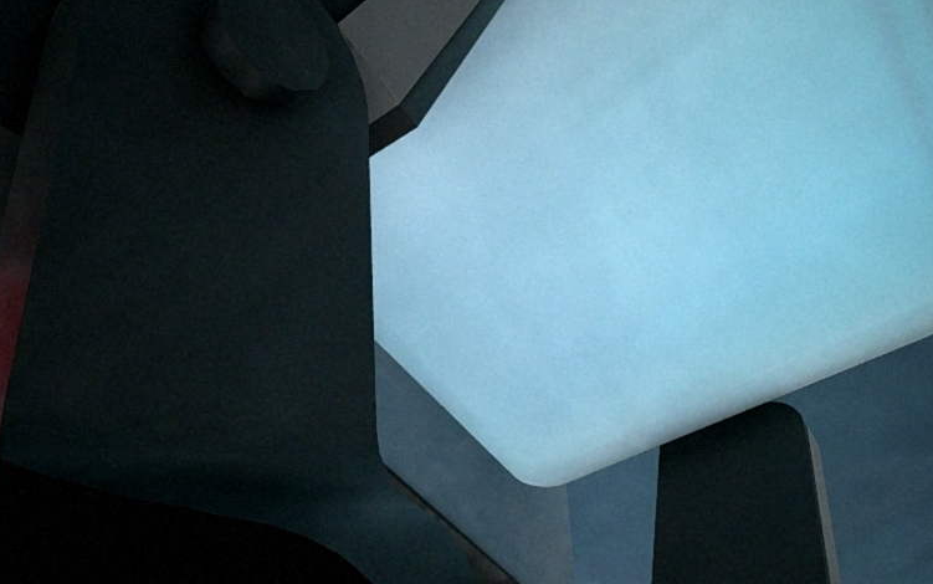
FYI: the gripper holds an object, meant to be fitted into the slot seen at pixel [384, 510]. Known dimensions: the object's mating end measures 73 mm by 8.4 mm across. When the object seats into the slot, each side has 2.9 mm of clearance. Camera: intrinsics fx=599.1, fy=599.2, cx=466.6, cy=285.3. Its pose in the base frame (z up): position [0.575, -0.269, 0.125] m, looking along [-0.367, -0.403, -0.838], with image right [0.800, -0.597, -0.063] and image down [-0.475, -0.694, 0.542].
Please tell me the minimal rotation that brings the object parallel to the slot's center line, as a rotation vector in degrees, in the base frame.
[0, 0, 0]

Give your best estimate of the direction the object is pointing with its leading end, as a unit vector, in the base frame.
[-1.00, -0.01, 0.00]

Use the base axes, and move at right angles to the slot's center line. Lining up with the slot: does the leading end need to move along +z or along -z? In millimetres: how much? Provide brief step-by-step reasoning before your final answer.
Move toward the bottom of the picture ≈ 18.8 mm, along [0.00, -0.80, 0.59]
Move to the far side ≈ 2.1 mm, along [0.00, -0.59, -0.80]
z: 18.8 × 0.59 + 2.1 × -0.8 = 9.4 mm
So: 9.4 mm +z

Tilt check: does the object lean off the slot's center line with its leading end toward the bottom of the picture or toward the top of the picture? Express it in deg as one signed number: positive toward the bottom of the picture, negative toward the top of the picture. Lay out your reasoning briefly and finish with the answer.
Leading end at (407, 366)
50 mm back along its center line: (707, 197)
If it were straight, that would be at (708, 198)
The difference has a component of 1.6 px toward the top of the picture
At about 7.85 px/mm, that's 1.6 / 7.85 = 0.2 mm
Its tail end leans asin(0.2 / 50) = 0° that way
So: 0

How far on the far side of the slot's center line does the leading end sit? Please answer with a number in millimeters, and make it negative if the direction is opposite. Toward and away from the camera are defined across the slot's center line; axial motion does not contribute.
-2.1

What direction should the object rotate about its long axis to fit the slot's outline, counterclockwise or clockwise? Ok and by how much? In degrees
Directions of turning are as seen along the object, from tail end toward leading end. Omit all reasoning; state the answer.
1° clockwise

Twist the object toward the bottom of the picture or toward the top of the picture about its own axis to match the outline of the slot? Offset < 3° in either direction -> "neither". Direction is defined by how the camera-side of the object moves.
neither

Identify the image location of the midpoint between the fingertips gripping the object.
(617, 243)

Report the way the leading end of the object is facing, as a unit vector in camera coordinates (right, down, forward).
[-0.80, 0.48, 0.37]

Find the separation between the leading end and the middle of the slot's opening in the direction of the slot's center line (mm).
16.9

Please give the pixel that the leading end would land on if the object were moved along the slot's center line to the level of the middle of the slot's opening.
(330, 409)

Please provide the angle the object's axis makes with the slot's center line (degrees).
0
